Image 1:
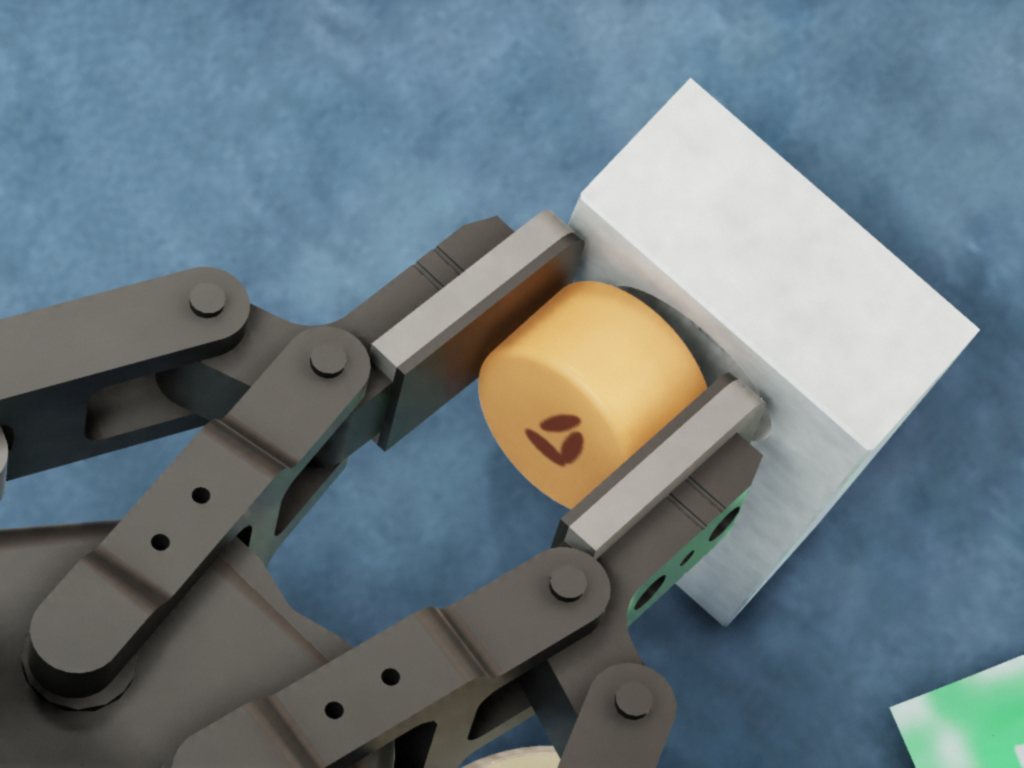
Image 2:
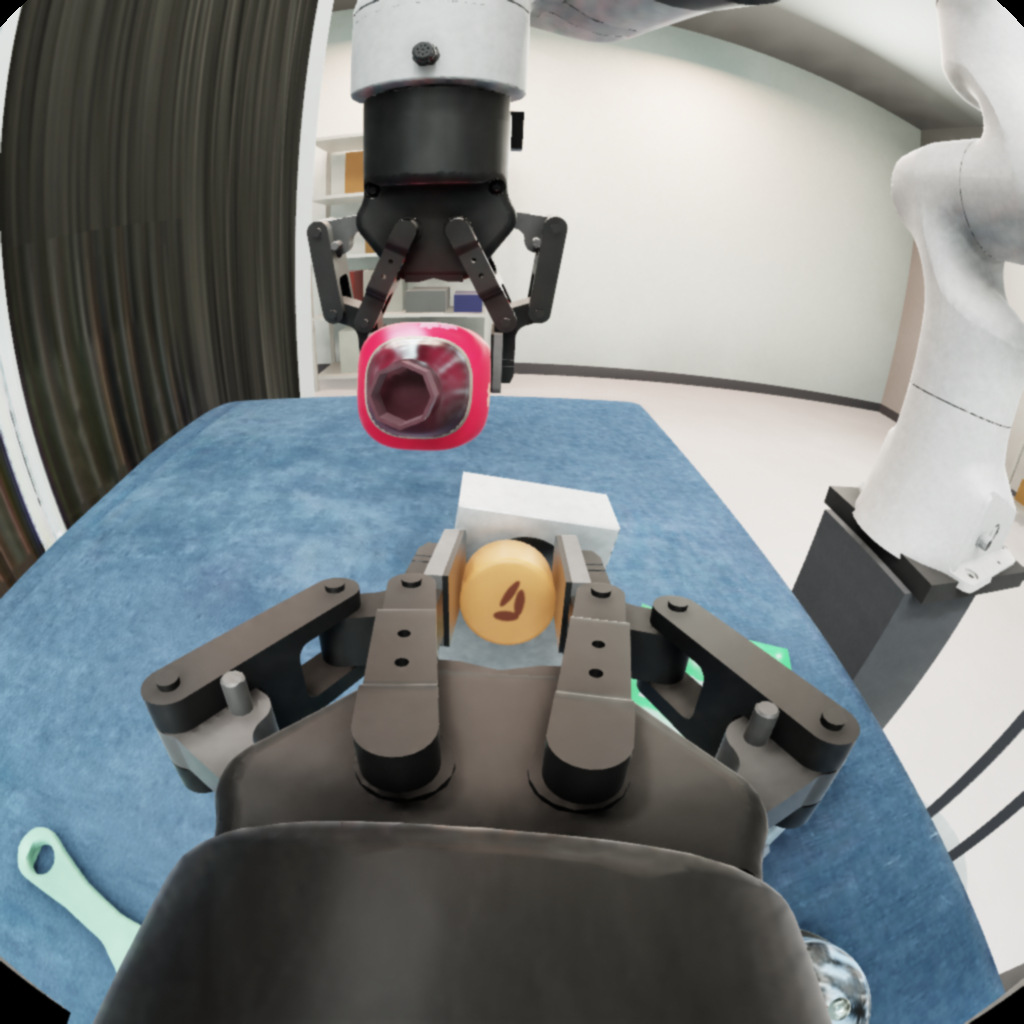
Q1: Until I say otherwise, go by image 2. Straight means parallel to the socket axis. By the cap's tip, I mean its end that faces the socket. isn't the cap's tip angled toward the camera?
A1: no
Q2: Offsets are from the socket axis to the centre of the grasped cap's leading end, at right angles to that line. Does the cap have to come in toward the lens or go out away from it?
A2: out
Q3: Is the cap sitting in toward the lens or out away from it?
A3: in
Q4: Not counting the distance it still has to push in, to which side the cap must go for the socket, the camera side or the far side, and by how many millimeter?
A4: To the far side, 2.2 mm.
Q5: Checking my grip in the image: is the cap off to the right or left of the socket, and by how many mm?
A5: Left, 5.5 mm
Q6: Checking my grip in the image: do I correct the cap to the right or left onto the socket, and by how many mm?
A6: Right, 5.5 mm
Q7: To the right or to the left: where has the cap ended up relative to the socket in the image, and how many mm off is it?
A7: To the left, 5.5 mm
